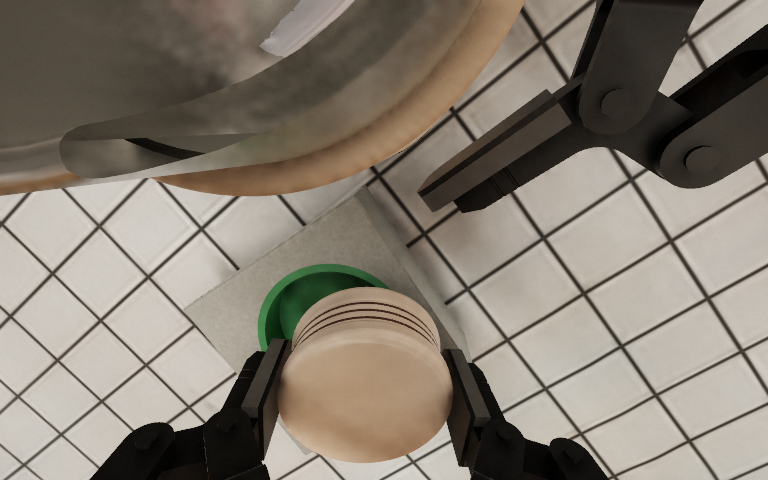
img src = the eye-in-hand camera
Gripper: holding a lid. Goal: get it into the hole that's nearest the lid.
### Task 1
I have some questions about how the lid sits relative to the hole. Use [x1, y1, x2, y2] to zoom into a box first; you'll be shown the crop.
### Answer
[200, 110, 570, 480]
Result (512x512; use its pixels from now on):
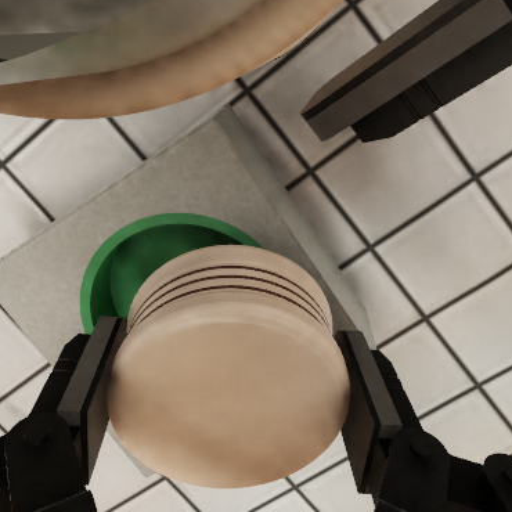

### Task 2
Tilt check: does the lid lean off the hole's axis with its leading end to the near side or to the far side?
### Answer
Near side

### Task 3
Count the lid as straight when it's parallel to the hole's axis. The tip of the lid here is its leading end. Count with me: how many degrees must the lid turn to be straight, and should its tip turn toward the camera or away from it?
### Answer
6 degrees, away from the camera.

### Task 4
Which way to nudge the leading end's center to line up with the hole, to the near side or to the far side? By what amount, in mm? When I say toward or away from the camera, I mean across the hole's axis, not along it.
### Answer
5.1 mm to the far side

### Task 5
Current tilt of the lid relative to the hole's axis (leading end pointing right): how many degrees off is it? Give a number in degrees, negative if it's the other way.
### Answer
-9

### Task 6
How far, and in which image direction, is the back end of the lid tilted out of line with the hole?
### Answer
9° to the right
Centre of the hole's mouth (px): [185, 316]
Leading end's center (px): [230, 331]
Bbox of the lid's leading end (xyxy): [128, 243, 331, 406]
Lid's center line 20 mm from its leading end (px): [229, 380]
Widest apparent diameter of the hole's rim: 196 px
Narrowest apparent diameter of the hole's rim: 171 px
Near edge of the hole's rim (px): [212, 228]
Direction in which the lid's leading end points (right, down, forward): [-0.04, -0.39, 0.92]
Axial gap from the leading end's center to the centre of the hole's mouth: 8.3 mm
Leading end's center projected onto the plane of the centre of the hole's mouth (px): [233, 317]
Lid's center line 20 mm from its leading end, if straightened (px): [221, 372]
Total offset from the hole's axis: 16.4 mm
